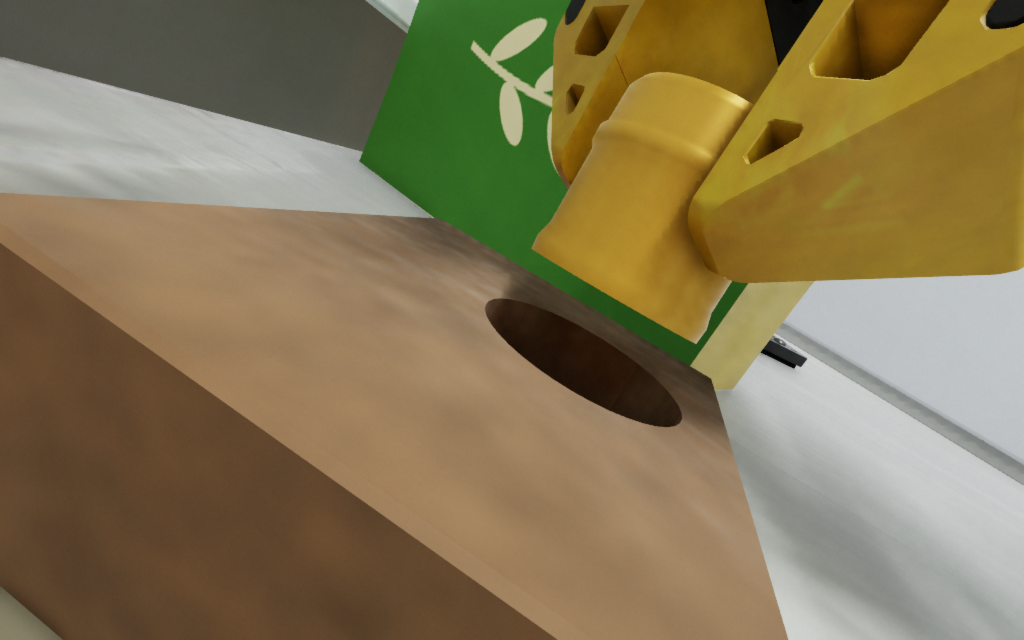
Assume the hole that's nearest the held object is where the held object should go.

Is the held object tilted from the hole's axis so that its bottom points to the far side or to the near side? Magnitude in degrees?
Near side, 7°
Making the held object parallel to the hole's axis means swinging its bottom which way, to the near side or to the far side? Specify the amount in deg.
Far side, 7°
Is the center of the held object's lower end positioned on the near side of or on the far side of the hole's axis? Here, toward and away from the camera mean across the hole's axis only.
Far side
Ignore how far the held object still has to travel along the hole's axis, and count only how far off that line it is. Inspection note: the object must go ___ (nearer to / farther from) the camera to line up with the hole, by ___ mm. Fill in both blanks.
Nearer to, 9 mm
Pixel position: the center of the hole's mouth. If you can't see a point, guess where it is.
(583, 356)
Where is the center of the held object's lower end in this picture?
(612, 294)
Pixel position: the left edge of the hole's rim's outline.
(490, 300)
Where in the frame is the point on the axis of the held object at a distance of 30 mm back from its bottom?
(702, 144)
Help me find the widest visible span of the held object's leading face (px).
191 px
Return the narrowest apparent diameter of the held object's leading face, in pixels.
4 px
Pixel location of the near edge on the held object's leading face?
(610, 296)
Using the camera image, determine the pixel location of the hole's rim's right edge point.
(682, 415)
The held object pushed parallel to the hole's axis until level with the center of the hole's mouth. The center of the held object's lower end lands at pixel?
(584, 340)
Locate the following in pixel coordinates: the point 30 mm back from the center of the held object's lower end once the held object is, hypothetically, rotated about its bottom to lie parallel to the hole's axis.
(705, 139)
